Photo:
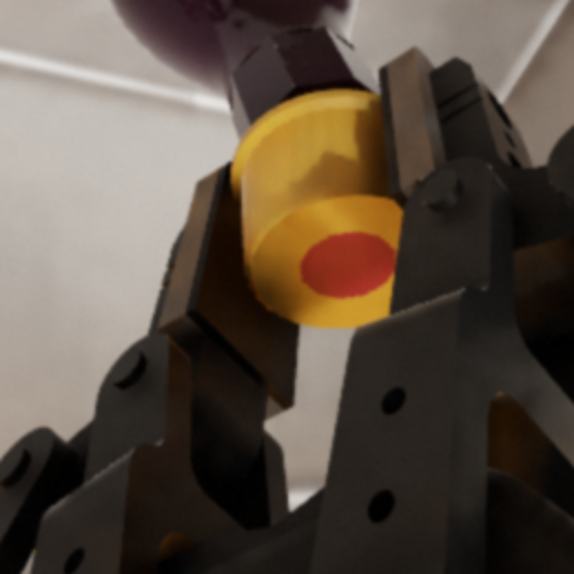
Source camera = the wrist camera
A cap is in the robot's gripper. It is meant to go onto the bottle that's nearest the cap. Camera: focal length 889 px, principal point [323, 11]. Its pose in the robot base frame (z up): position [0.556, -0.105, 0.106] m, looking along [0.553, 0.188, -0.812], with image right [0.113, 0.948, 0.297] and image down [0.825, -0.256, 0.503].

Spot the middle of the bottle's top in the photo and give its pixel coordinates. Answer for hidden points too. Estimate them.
[322, 140]

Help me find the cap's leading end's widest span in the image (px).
203 px

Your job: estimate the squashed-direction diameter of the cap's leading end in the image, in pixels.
148 px

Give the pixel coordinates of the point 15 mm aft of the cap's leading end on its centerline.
[344, 239]

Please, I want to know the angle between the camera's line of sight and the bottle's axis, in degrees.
43°

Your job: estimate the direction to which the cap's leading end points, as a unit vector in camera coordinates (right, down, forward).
[-0.10, -0.55, 0.83]

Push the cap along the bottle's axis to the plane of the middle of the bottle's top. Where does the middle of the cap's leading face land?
[320, 142]

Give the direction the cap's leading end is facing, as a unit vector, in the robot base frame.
[0.00, 0.20, -0.98]

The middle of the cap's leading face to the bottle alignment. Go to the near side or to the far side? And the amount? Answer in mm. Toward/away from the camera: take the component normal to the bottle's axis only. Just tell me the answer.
Near side, 0.1 mm

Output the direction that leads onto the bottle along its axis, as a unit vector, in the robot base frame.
[0.00, 0.00, -1.00]

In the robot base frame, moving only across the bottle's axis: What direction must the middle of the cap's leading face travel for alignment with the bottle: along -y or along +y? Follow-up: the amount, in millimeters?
+y, 0.4 mm

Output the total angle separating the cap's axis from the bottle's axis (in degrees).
12°
